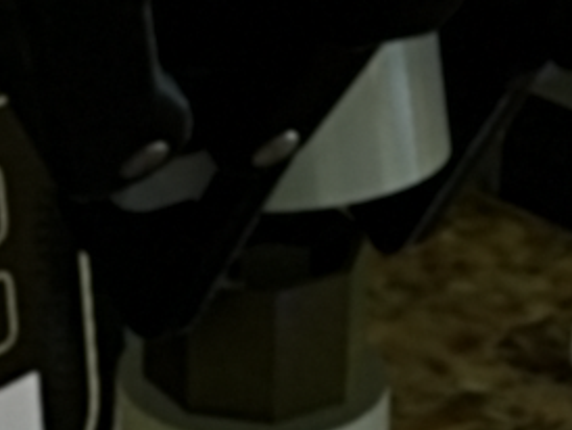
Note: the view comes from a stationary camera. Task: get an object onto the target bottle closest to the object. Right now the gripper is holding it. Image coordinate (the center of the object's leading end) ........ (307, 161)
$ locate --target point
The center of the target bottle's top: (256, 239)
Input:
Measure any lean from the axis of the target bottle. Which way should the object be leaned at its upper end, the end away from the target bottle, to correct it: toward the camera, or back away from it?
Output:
Toward the camera
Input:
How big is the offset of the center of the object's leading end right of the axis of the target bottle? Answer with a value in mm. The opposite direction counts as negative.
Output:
+5
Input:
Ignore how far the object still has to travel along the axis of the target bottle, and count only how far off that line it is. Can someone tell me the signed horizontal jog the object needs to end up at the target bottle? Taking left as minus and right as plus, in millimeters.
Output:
-5 mm
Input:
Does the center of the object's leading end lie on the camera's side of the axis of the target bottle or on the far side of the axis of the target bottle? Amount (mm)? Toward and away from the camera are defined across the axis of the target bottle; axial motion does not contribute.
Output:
camera's side, 5 mm
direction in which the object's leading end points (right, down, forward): [0.12, 0.92, 0.37]
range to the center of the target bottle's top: 43.4 cm
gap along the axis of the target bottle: 12 mm
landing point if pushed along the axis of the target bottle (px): (304, 261)
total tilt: 11°
